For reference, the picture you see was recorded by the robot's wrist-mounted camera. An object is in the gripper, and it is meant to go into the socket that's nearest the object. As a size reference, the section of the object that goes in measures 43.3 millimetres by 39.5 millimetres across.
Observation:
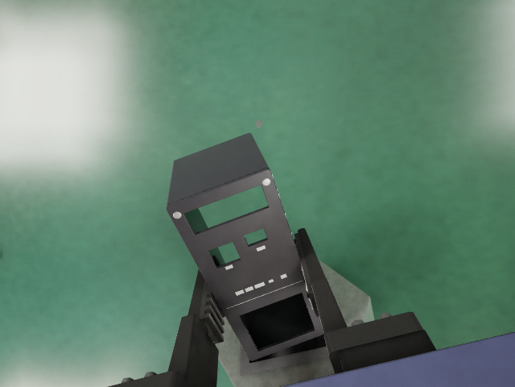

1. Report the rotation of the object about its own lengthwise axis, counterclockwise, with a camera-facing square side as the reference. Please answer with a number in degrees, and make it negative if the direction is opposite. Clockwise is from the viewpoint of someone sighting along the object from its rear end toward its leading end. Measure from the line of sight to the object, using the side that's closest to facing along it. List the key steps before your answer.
Across its leading end, its midline runs from (244, 326) to (311, 301)
Square to the camera, that would run from (245, 329) to (309, 298)
So it's rolled about 6° clockwise
Answer: -6

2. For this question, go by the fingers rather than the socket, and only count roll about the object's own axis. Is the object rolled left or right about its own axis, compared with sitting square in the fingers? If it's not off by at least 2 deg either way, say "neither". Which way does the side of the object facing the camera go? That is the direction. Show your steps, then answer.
Across its leading end, its midline runs from (244, 326) to (311, 301)
Square in the fingers, that would run from (244, 322) to (312, 304)
So it's rolled about 7° right
Answer: right

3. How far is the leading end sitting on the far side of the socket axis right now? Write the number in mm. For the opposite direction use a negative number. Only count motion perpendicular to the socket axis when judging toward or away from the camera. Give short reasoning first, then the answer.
Leading end at (277, 313), socket at (284, 315)
Gap along the axis ≈ 4.5 mm
Pushed straight in, it lands at (280, 318)
Its miss has a component of 0.7 px toward the camera
Scale that way ≈ 1.49 px/mm
Offset = 0.7 / 1.49 = 0.5 mm
Answer: -0.5

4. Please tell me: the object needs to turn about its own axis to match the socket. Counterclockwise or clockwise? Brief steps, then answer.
Across its leading end, its midline runs from (244, 326) to (311, 301)
Matched to the socket, that would run from (244, 321) to (312, 305)
So it's rolled about 8° counterclockwise
Answer: clockwise

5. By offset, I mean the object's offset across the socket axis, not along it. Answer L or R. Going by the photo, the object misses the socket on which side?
L

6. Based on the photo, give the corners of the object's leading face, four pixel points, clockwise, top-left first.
(239, 297), (300, 274), (325, 334), (250, 361)

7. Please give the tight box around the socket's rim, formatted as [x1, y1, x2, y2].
[248, 276, 330, 363]

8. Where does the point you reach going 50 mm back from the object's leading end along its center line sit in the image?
(249, 247)

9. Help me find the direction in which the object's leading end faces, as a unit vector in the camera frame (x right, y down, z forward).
[0.30, 0.82, 0.49]

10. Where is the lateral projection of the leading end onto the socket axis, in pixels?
(282, 310)
